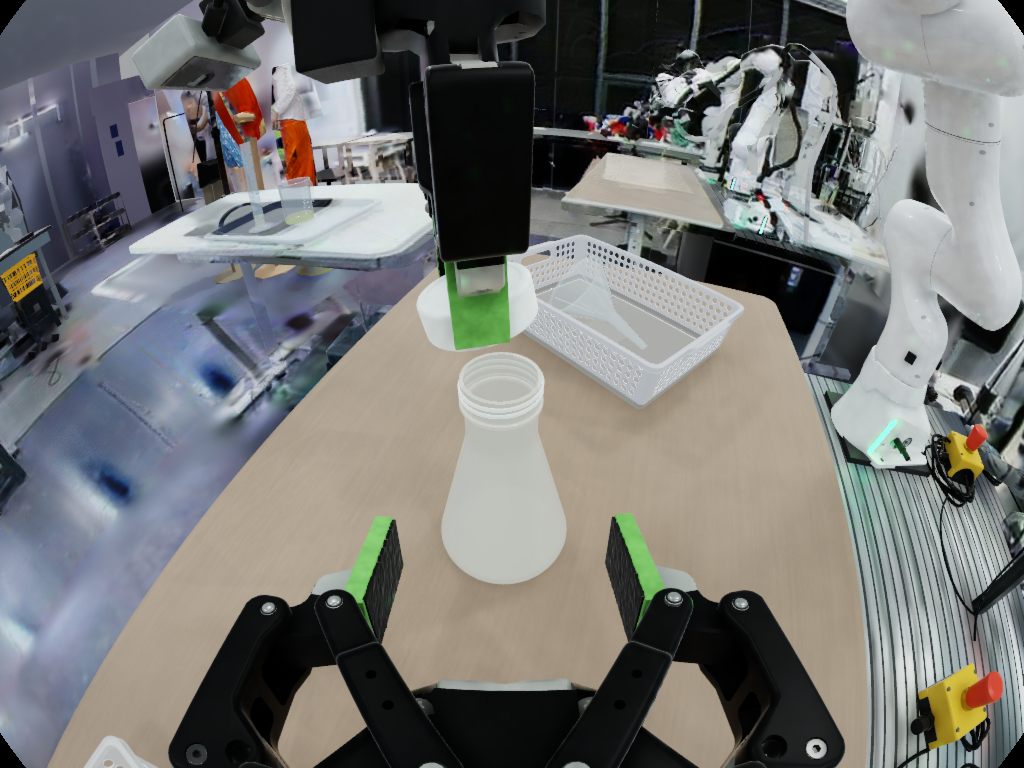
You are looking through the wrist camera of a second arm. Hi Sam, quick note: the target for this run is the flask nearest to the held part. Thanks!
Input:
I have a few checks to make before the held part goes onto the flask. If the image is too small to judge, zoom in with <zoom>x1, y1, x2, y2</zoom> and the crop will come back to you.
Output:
<zoom>370, 250, 580, 460</zoom>
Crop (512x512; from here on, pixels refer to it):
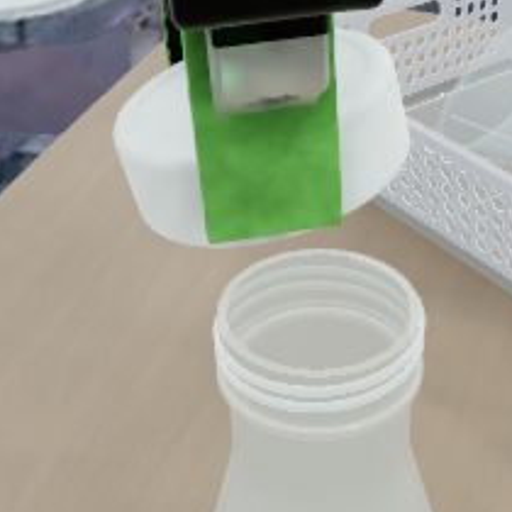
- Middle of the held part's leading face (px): [273, 168]
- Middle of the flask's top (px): [319, 307]
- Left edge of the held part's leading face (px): [141, 199]
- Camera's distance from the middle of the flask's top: 23.1 cm
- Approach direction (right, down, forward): [0.00, 0.77, 0.64]
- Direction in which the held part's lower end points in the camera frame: [0.22, 0.76, 0.61]
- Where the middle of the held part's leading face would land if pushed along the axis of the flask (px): [280, 324]

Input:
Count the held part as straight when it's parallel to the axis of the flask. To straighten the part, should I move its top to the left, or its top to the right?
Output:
Top to the right

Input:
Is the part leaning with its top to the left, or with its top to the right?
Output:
Top to the left

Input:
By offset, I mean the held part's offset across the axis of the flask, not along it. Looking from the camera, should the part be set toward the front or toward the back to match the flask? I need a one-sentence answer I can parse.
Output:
It should be set toward the back.
